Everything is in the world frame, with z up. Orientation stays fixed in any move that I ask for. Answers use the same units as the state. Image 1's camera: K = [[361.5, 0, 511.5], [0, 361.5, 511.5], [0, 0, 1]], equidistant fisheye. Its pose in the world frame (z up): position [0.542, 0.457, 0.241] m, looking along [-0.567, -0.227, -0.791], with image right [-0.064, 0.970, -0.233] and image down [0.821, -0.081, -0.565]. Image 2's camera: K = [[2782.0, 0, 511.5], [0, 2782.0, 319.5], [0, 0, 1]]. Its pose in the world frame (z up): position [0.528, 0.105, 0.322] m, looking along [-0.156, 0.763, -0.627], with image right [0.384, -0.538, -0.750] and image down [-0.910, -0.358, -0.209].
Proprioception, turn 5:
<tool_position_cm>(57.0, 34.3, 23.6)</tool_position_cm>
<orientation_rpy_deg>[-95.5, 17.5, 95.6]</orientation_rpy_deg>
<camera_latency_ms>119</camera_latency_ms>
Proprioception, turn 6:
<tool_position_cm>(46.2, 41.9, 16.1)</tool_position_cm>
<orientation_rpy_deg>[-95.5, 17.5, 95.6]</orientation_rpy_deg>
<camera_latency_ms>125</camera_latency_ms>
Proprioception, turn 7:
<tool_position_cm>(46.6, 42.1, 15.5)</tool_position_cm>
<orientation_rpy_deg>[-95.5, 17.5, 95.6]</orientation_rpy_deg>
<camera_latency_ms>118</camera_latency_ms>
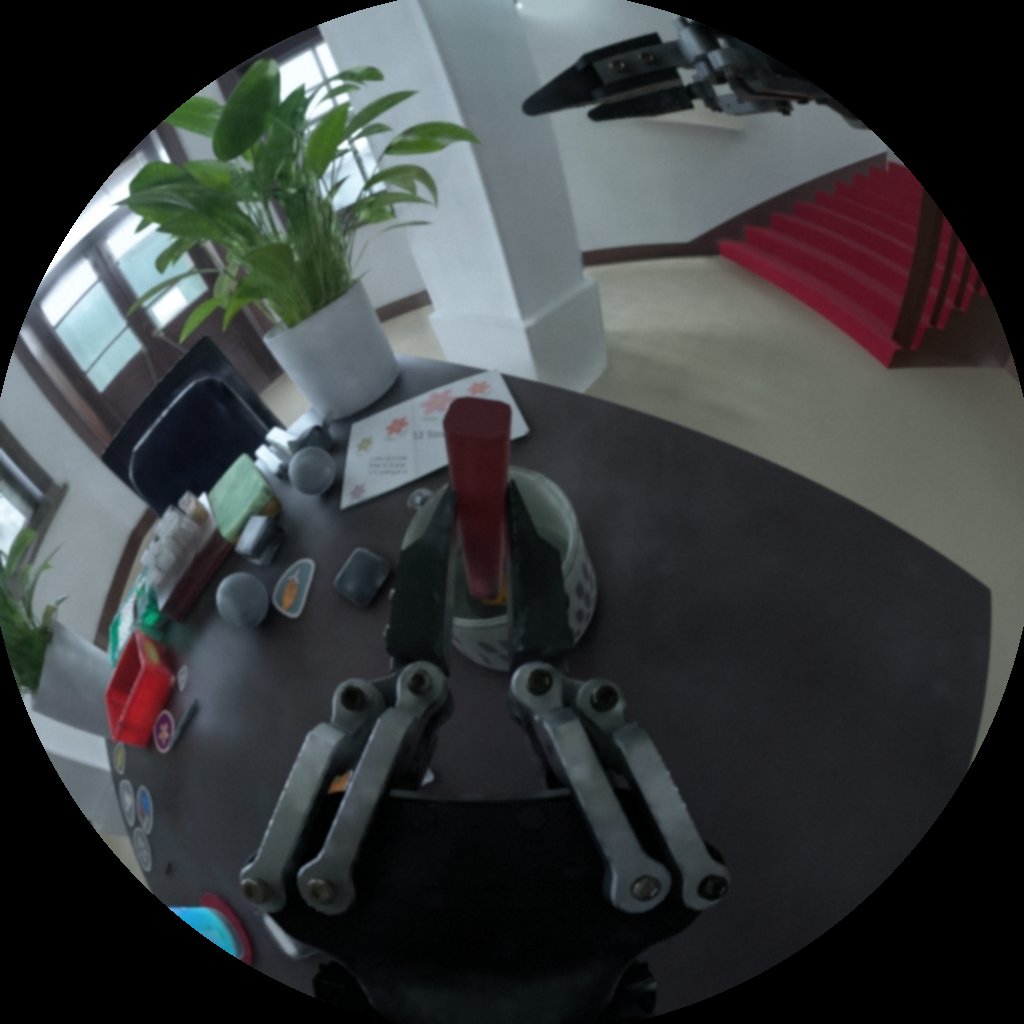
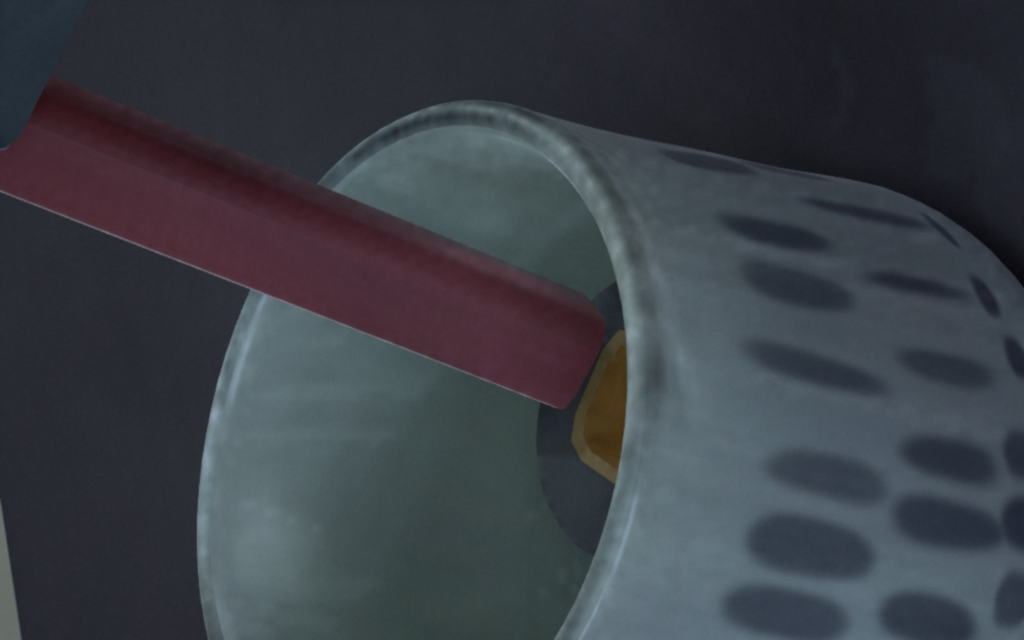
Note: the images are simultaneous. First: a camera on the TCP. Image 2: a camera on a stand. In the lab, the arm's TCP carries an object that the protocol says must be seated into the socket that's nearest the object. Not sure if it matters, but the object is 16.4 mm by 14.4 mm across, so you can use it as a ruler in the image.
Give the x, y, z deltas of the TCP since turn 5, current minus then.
(-10.4, 7.8, -8.1)
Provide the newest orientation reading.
[-95.5, 17.5, 95.6]
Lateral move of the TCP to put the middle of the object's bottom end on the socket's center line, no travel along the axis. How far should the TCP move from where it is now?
(-0.7, 0.3, 0.0)
